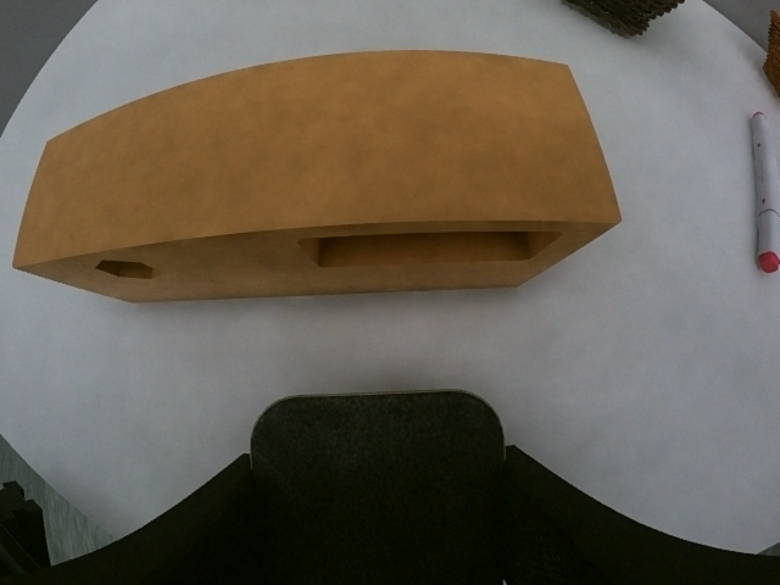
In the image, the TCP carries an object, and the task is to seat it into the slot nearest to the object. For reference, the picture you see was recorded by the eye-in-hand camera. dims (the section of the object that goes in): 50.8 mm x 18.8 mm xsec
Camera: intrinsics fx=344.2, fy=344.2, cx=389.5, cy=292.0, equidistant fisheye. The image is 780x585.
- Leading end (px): [374, 391]
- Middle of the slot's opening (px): [431, 249]
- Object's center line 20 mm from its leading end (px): [379, 481]
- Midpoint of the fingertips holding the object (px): [380, 485]
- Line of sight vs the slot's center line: 72.5 deg
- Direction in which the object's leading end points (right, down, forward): [-0.05, -0.96, 0.26]
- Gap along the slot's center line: 29 mm
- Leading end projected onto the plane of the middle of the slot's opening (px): [369, 258]
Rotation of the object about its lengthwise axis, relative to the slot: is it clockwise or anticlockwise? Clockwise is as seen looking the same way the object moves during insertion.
Clockwise
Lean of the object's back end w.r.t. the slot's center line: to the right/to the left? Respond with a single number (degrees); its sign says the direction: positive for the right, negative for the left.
0.8
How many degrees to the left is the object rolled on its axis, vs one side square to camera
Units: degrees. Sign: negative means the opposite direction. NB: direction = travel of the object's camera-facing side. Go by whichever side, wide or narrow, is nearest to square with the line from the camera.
0.9
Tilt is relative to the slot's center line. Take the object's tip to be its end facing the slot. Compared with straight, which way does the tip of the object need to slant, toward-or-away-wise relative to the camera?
Toward the camera
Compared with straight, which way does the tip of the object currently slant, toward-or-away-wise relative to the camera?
Away from the camera
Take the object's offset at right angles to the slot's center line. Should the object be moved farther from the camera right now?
No
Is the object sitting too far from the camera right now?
Yes
